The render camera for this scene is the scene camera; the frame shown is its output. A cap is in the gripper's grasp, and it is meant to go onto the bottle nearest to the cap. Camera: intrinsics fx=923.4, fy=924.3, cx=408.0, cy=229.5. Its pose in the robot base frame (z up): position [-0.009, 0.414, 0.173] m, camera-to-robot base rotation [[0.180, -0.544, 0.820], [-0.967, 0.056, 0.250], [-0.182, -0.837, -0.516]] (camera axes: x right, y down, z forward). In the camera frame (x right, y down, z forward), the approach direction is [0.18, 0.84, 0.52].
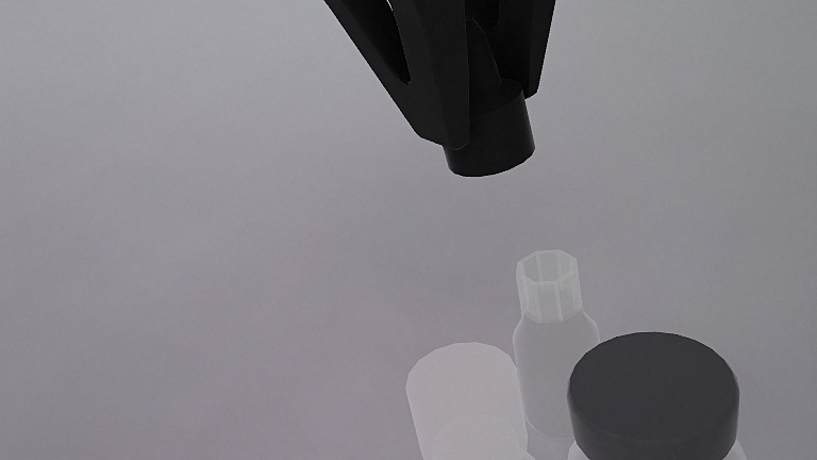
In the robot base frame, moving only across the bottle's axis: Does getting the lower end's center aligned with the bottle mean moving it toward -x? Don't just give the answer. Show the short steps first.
Move to the right ≈ 8.1 mm, along [0.15, -0.99, 0.00]
Move away from the viewer ≈ -0.6 mm, along [0.99, 0.15, 0.00]
x: 8.1 × 0.15 + -0.6 × 0.99 = 0.6 mm
=> No
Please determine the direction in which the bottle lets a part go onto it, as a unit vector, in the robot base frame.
[0.00, 0.00, -1.00]
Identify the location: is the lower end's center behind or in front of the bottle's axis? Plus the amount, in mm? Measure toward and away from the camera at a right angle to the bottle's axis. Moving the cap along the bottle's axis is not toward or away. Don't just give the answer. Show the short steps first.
Lower end at (491, 155), bottle at (545, 267)
Gap along the axis ≈ 29.0 mm
Pushed straight on, it lands at (509, 270)
Its miss has a component of 1.5 px away from the viewer
Scale that way ≈ 2.58 px/mm
Offset = 1.5 / 2.58 = 0.6 mm
=> 0.6 mm behind
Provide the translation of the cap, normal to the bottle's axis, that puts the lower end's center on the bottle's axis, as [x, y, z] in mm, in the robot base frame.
[0.7, -8.1, 0.0]
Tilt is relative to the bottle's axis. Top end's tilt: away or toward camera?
away
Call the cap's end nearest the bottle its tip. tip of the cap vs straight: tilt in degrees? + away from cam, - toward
-2°
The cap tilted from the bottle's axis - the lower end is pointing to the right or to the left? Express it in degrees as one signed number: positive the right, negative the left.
5
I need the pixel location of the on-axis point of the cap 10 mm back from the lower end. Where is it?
(480, 111)
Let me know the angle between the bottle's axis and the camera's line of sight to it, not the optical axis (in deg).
55
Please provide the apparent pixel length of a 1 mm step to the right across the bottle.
4.6
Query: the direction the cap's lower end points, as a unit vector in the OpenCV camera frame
[0.27, 0.84, 0.47]
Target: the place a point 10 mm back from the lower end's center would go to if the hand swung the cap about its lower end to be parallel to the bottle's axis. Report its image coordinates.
(484, 111)
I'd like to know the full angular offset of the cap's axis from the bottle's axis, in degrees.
6
